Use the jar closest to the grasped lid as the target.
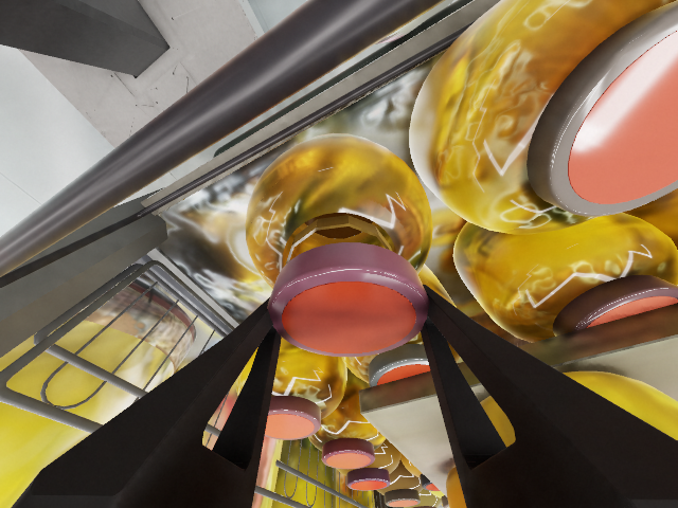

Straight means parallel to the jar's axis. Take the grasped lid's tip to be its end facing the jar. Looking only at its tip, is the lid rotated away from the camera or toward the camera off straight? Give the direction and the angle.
Toward the camera, 10°

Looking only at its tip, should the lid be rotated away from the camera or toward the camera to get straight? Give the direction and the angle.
Away from the camera, 10°

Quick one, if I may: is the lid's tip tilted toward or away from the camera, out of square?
Toward

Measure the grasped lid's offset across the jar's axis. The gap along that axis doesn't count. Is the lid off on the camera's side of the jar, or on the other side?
the other side

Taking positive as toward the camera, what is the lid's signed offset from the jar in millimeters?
-3.3 mm

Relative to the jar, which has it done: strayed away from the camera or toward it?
away

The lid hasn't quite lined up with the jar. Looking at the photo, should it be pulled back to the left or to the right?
It should be pulled back to the left.
